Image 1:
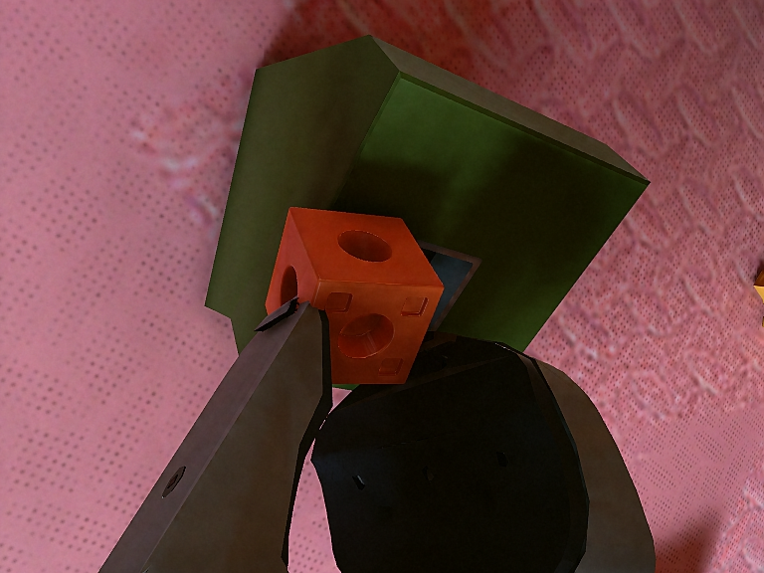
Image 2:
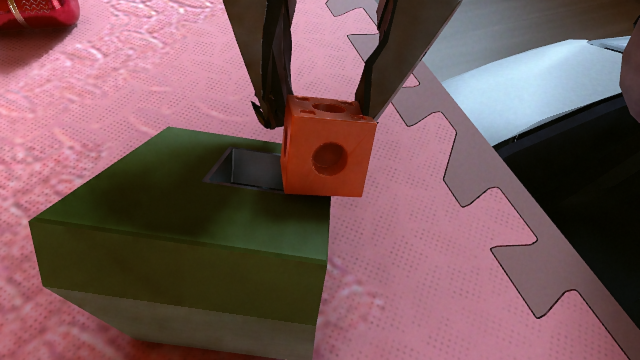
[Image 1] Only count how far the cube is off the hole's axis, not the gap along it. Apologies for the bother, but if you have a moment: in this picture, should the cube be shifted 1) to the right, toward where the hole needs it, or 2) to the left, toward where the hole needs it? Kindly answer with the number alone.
1
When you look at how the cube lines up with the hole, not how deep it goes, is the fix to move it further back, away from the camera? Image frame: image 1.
Yes
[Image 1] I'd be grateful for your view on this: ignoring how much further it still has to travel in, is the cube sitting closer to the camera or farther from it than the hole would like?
closer
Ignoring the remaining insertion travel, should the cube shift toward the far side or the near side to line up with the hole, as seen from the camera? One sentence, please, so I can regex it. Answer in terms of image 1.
It should shift toward the far side.
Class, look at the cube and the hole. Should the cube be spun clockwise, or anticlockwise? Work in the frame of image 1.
clockwise
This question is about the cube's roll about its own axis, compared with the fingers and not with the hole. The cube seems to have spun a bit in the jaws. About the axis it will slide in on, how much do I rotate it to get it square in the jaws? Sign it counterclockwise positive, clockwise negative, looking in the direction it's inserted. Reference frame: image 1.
-11°
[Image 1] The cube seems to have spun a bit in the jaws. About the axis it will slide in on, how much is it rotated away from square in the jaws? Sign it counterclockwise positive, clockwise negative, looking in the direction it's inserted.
11°
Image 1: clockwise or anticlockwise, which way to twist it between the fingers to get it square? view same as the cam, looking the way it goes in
clockwise
